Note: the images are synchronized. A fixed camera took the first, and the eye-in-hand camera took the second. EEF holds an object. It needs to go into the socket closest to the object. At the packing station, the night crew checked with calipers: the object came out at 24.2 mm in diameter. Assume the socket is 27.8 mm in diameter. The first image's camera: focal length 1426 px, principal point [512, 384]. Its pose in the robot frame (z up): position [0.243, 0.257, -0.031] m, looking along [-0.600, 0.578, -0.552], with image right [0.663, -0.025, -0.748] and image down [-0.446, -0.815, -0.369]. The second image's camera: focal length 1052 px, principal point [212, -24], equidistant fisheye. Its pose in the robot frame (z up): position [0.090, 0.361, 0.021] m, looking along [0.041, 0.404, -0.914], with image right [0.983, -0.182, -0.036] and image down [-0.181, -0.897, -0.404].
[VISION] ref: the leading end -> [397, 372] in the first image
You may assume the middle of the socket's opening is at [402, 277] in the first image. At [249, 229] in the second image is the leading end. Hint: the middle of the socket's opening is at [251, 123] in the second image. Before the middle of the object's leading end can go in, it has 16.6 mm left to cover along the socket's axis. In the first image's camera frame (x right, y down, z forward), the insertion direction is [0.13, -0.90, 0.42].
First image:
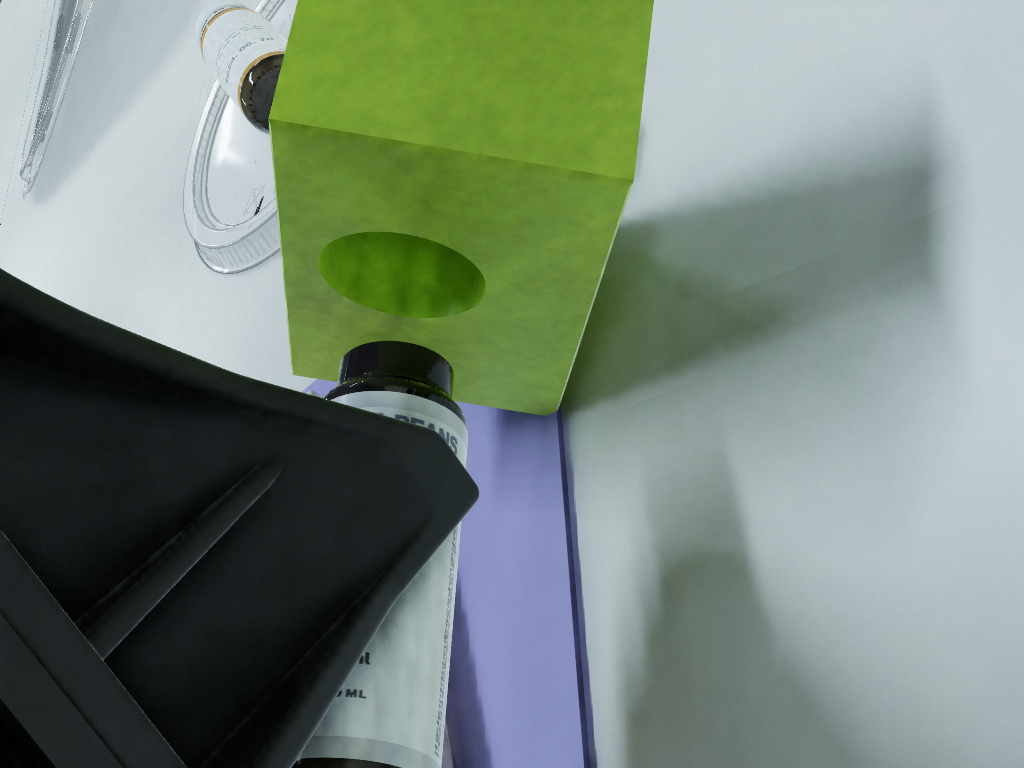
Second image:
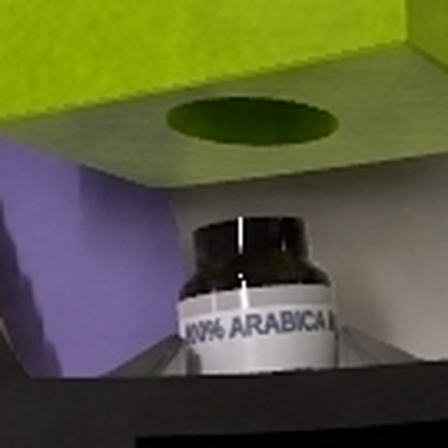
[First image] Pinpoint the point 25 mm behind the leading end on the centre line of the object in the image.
[381, 512]
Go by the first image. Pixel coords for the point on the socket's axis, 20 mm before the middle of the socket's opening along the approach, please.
[381, 386]
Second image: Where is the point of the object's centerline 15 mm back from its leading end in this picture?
[258, 324]
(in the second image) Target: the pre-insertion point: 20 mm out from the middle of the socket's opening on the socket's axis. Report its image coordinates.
[246, 248]
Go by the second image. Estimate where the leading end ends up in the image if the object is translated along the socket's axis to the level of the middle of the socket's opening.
[253, 127]
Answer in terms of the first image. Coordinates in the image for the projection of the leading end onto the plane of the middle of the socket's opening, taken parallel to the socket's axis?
[413, 281]
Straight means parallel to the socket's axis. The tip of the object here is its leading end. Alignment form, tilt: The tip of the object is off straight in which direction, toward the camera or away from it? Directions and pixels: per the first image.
The tip is off straight by 7° away from the camera.
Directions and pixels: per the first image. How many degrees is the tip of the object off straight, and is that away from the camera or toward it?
7°, away from the camera
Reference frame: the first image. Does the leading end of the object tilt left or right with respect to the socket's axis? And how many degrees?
left, 3°
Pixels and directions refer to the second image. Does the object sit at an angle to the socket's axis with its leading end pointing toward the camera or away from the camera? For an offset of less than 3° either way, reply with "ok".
ok
